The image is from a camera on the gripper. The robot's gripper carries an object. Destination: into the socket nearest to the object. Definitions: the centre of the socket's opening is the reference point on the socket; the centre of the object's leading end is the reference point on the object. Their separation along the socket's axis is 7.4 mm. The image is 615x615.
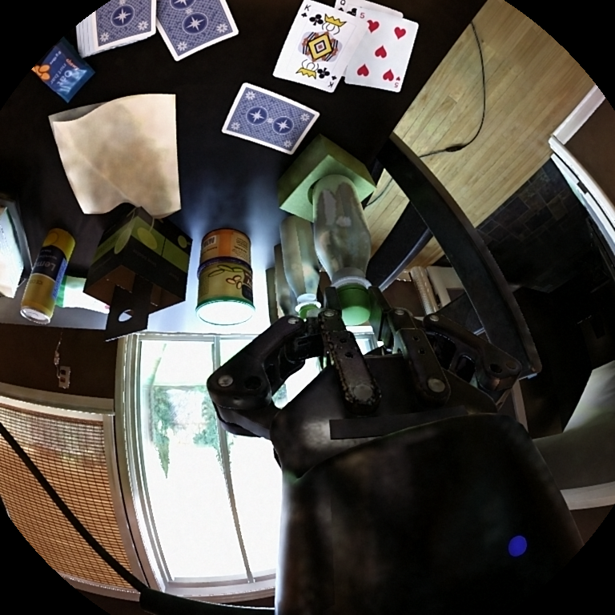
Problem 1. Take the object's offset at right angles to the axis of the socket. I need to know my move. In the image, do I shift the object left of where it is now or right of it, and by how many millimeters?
Left of it, 5.8 mm

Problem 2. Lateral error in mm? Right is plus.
5.8 mm

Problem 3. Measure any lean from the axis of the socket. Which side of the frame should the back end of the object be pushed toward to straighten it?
Right

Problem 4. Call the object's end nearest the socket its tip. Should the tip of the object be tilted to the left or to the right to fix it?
The tip should be tilted to the left.

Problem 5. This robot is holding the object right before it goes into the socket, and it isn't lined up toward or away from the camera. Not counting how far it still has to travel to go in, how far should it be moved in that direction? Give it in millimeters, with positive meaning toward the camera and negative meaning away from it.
-3.0 mm

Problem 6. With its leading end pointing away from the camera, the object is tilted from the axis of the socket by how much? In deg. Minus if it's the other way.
+14

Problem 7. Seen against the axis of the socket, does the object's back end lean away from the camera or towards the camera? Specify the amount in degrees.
Towards, 14 degrees

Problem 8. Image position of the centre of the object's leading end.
[334, 194]

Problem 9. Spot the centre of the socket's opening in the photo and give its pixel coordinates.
[329, 193]

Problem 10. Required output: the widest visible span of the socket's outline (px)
44 px

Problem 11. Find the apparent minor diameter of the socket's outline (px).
32 px

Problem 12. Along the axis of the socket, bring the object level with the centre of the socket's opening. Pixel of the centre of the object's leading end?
[333, 190]
